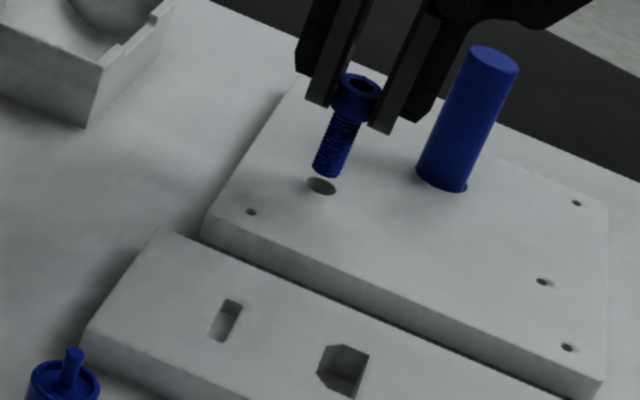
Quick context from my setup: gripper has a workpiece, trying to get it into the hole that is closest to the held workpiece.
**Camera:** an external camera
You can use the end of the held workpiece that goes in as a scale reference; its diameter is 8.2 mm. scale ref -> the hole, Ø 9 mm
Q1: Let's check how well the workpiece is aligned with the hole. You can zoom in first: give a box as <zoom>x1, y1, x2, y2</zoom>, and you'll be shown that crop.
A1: <zoom>210, 60, 390, 240</zoom>
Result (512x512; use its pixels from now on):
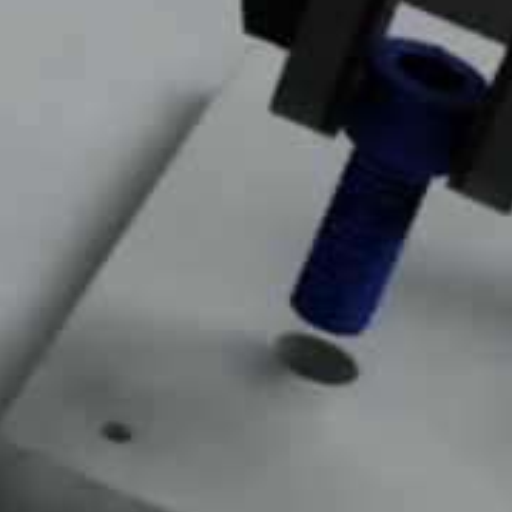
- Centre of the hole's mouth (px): (314, 357)
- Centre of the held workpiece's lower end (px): (327, 314)
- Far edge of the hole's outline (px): (322, 338)
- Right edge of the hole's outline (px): (357, 375)
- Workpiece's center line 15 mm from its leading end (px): (381, 188)
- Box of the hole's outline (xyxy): [271, 332, 357, 383]
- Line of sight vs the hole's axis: 63°
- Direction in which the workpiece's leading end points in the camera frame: [-0.34, 0.80, 0.49]
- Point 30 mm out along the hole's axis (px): (420, 99)
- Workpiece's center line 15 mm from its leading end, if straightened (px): (380, 185)
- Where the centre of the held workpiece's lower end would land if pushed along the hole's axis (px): (308, 363)
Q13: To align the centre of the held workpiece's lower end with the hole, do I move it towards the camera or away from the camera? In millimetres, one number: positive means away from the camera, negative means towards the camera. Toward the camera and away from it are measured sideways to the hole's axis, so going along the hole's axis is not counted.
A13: 1.6
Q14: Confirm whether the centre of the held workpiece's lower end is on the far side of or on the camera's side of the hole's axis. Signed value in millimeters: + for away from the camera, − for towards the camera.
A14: -1.6
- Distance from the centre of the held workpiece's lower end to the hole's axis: 1.6 mm
